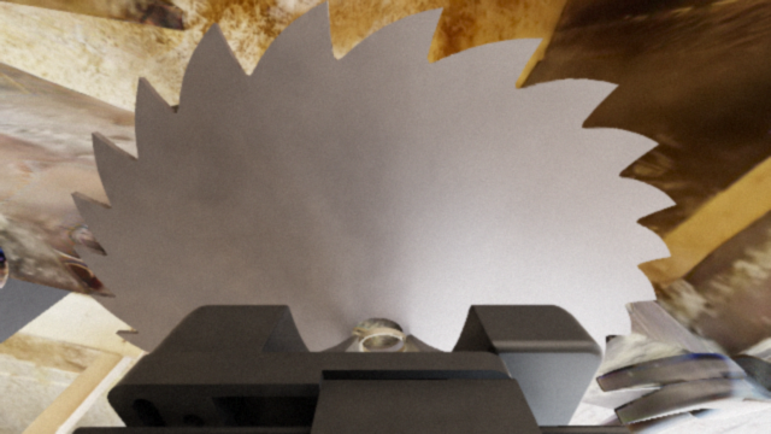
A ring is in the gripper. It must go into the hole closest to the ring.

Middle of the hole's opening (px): [377, 334]
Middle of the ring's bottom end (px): [383, 342]
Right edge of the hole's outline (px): [403, 334]
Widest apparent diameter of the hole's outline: 51 px
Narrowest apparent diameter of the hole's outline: 31 px
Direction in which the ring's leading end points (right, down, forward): [0.00, -0.56, 0.83]
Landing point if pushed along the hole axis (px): [383, 339]
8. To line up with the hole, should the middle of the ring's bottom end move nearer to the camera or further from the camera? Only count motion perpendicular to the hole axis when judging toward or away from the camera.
Nearer
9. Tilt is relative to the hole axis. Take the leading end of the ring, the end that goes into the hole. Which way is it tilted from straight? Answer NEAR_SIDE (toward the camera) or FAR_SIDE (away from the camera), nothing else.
NEAR_SIDE
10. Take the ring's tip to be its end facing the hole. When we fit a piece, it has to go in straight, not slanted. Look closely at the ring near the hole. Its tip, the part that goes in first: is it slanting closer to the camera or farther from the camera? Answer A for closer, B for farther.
A
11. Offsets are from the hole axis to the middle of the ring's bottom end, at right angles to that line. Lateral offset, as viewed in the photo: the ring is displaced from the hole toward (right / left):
Right
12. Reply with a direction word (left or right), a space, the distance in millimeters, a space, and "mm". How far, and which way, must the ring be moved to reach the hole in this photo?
left 3.3 mm
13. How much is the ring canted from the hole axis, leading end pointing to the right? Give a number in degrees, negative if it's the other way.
1
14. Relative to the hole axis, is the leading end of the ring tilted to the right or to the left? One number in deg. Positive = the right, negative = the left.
1
